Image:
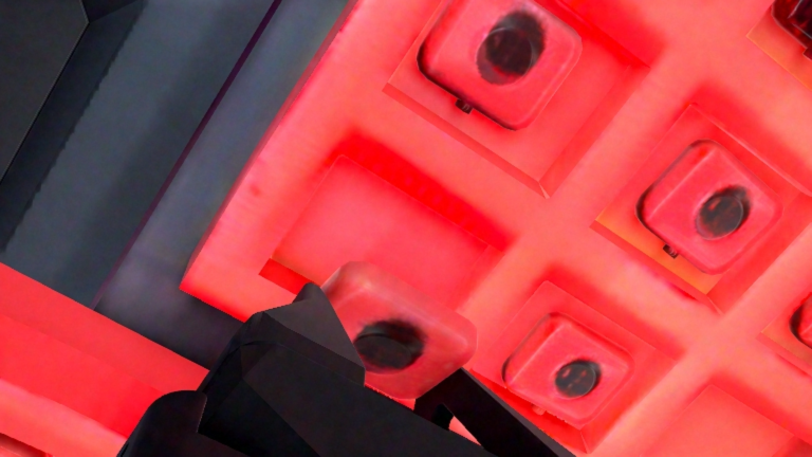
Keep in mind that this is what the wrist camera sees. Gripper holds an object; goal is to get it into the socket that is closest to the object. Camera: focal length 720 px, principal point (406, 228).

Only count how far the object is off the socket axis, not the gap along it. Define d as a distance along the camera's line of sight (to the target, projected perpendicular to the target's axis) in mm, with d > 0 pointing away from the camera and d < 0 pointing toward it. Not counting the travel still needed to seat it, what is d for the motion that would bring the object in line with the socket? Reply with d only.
3.1
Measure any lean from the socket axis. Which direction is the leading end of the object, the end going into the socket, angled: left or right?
right
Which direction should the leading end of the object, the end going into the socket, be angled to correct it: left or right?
left
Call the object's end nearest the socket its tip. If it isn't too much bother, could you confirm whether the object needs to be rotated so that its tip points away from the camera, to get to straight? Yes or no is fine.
Yes
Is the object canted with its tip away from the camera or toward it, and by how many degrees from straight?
Tip toward the camera, 17°
